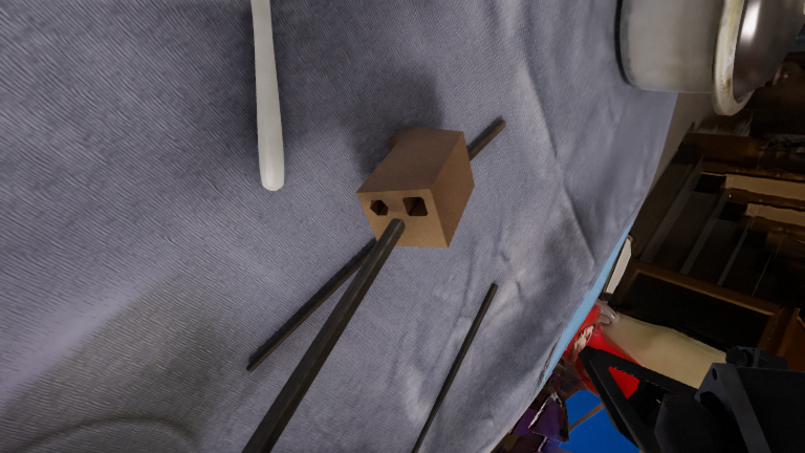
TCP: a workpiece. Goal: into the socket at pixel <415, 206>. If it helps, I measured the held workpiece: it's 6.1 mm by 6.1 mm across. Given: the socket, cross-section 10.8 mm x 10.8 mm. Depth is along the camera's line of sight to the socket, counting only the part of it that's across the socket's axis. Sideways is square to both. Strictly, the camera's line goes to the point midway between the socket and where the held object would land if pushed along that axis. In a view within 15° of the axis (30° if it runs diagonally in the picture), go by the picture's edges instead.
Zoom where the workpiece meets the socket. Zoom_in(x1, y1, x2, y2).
zoom_in(360, 170, 470, 280)
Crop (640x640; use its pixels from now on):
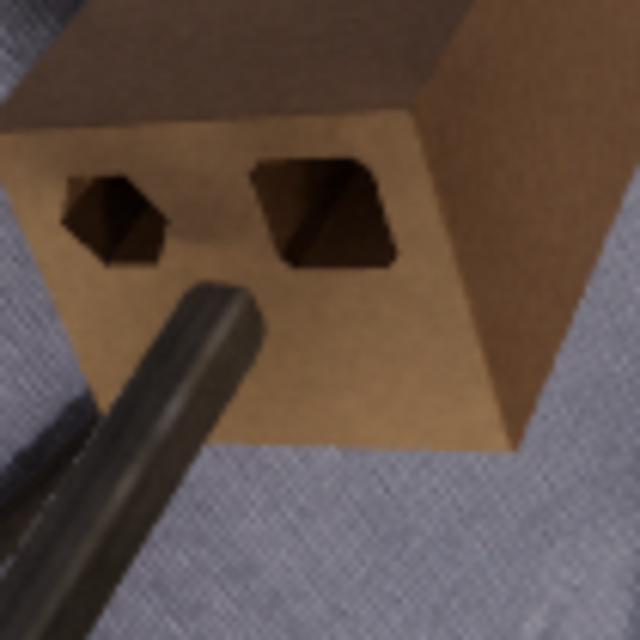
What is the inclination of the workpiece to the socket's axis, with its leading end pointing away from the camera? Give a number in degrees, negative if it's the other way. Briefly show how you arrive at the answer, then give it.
Leading end at x=235, y=300
30 mm back along its center line: x=55, y=588
If it were straight, that would be at x=72, y=564
The difference has a component of 32.7 px farther from the camera
At about 8.26 px/mm, that's 32.7 / 8.26 = 4.0 mm
Its rear end leans asin(4.0 / 30) = 8° that way, so its leading end points closer to the camera
=> -8
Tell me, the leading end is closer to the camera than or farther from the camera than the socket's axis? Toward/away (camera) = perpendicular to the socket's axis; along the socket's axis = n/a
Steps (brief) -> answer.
Leading end at x=235, y=300, socket at x=323, y=215
Gap along the axis ≈ 6.4 mm
Pushed straight in, it lands at x=264, y=253
Its miss has a component of 62.9 px farther from the camera
Scale that way ≈ 9.02 px/mm
Offset = 62.9 / 9.02 = 7.0 mm
=> farther
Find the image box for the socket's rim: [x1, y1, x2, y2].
[244, 155, 402, 270]
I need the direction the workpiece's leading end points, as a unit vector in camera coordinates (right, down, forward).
[0.42, -0.69, 0.59]
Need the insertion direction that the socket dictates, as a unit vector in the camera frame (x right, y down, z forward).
[0.37, -0.62, 0.69]
